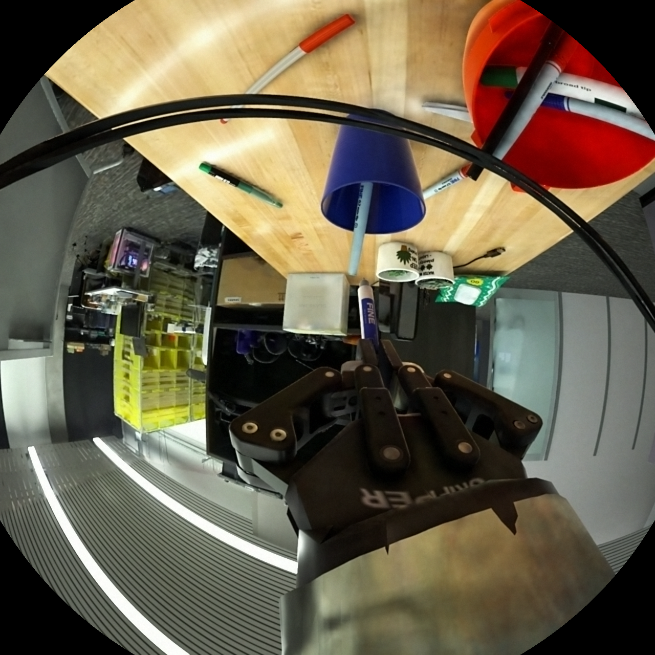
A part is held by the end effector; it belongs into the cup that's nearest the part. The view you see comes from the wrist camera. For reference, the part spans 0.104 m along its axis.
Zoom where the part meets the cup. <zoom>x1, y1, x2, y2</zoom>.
<zoom>290, 90, 510, 310</zoom>
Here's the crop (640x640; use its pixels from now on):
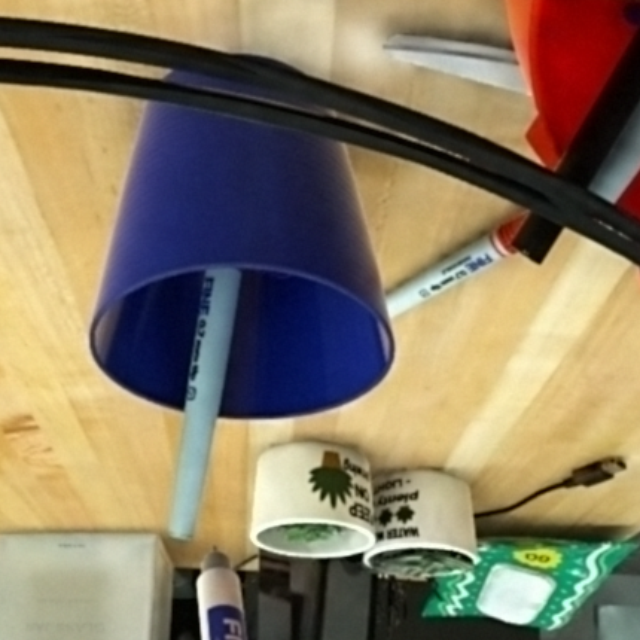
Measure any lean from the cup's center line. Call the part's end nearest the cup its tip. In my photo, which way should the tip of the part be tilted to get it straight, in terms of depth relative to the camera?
Toward the camera
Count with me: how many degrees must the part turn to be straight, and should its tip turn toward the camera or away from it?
31.6 degrees, toward the camera.
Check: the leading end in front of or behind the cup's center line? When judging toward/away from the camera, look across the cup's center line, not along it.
Behind
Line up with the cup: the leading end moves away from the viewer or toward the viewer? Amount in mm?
Toward, 32.4 mm
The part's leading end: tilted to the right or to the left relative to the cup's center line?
Left
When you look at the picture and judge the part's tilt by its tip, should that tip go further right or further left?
The tip should go further right.
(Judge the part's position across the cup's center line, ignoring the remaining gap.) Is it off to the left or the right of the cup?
left
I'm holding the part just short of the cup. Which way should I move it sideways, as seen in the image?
Right.
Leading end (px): (214, 546)
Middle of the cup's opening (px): (241, 355)
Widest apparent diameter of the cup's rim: 296 px
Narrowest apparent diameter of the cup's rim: 148 px
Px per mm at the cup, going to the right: 3.8
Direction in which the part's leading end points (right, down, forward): [0.02, -0.80, 0.60]
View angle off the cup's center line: 59.3 degrees
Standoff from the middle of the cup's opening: 44.7 mm
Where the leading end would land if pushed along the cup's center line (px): (219, 407)
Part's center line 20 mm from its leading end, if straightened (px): (211, 613)
